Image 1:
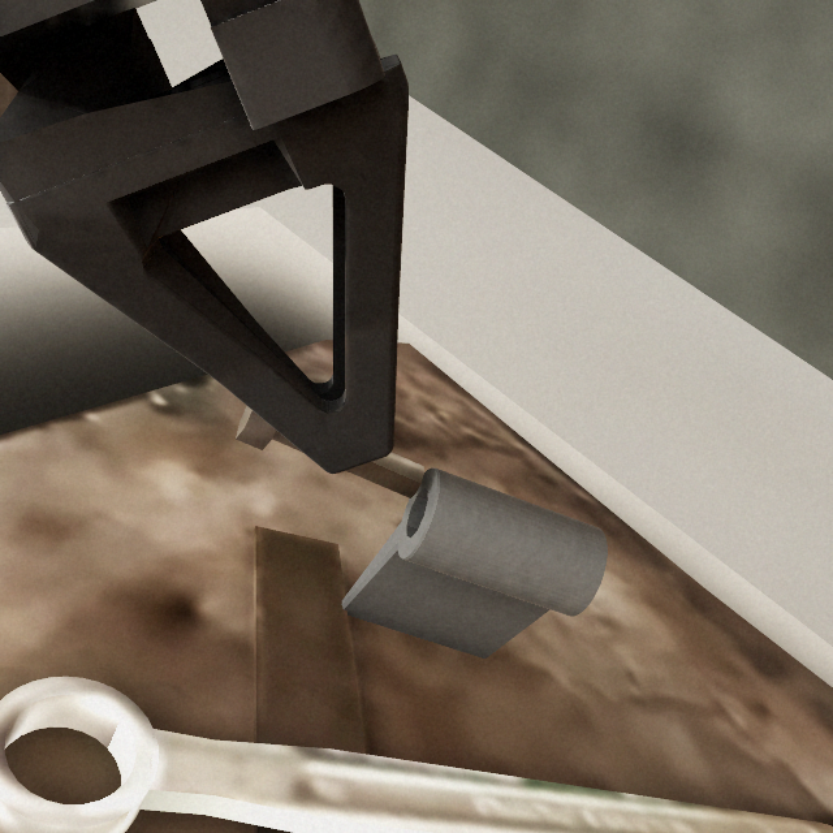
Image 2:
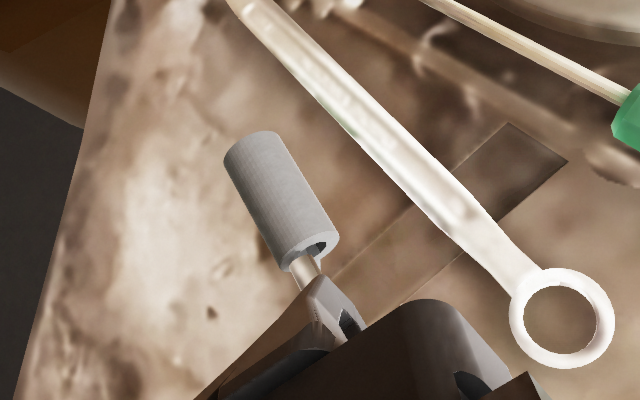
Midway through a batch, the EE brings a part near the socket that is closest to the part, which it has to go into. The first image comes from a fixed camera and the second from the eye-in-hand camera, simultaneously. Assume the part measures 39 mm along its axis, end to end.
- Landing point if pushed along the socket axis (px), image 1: (427, 486)
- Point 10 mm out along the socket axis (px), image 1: (374, 497)
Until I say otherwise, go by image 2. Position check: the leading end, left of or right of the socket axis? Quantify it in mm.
3.9 mm left
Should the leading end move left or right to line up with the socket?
Right
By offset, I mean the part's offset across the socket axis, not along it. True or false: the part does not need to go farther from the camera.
False
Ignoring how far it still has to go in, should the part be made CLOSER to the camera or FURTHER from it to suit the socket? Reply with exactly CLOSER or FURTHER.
FURTHER
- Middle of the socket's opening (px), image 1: (417, 512)
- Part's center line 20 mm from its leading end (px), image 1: (332, 445)
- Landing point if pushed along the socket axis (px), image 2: (296, 254)
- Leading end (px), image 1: (415, 481)
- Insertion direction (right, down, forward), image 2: [-0.48, -0.78, 0.40]
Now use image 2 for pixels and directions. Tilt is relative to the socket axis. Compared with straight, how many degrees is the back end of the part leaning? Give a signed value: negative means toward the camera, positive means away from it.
-4°
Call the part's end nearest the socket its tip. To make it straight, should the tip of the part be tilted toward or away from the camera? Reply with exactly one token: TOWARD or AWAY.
TOWARD
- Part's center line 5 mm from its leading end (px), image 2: (308, 275)
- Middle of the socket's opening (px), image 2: (310, 252)
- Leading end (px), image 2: (300, 262)
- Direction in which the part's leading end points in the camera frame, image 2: [-0.45, -0.76, 0.46]
